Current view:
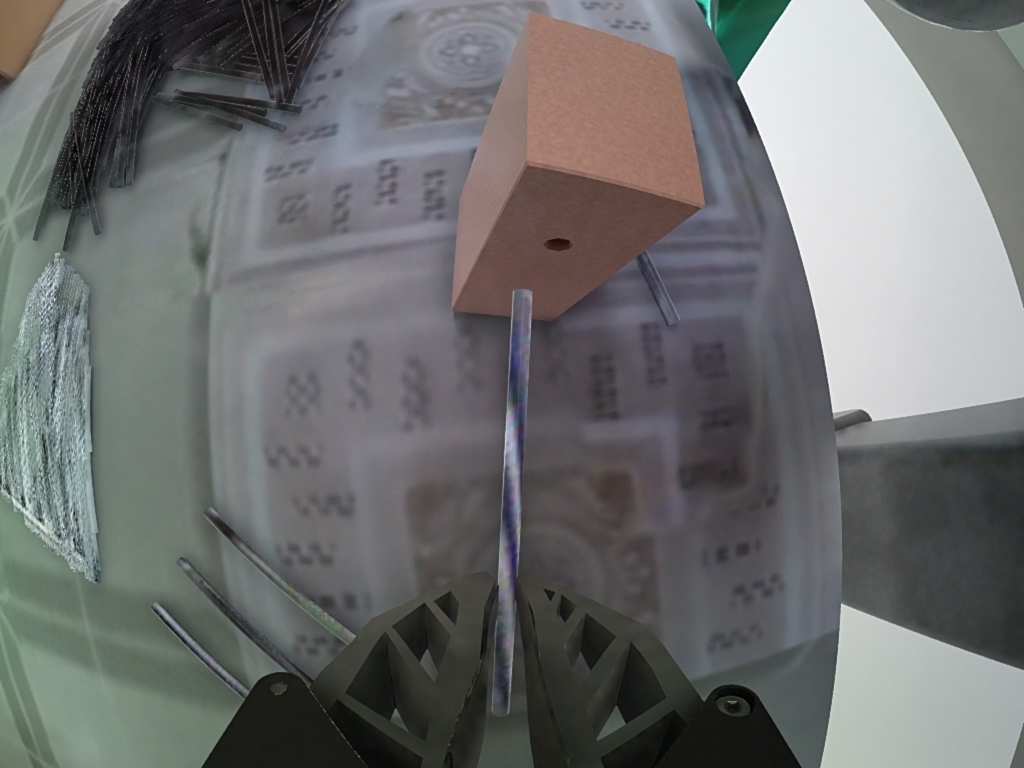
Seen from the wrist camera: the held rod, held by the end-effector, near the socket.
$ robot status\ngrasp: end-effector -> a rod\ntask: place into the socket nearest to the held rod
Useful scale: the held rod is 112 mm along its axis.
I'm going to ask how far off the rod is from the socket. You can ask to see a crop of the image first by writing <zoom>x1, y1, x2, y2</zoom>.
<zoom>440, 200, 640, 400</zoom>
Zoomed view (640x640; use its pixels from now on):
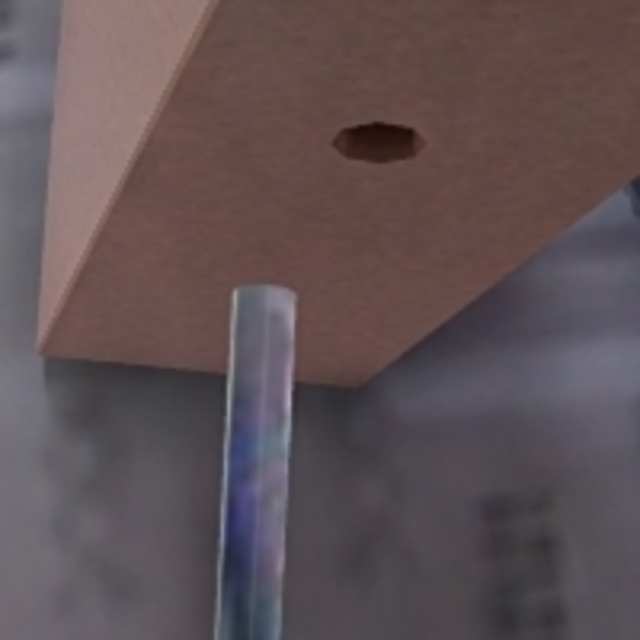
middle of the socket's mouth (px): (379,143)
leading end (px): (264,292)
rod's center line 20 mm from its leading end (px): (251,554)
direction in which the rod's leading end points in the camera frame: [0.05, -1.00, 0.06]
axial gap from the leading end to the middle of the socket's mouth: 10.1 mm
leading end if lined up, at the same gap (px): (379,268)
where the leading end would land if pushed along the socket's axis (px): (267,172)

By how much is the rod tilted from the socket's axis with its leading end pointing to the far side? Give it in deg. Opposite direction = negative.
-5

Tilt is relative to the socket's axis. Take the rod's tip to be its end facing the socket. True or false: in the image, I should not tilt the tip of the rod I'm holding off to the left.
False

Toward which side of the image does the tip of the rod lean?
Right

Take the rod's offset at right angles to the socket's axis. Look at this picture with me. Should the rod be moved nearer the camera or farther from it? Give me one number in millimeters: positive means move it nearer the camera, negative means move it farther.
+5.6 mm

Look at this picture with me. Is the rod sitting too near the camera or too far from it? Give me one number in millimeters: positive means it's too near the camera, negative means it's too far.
-5.6 mm
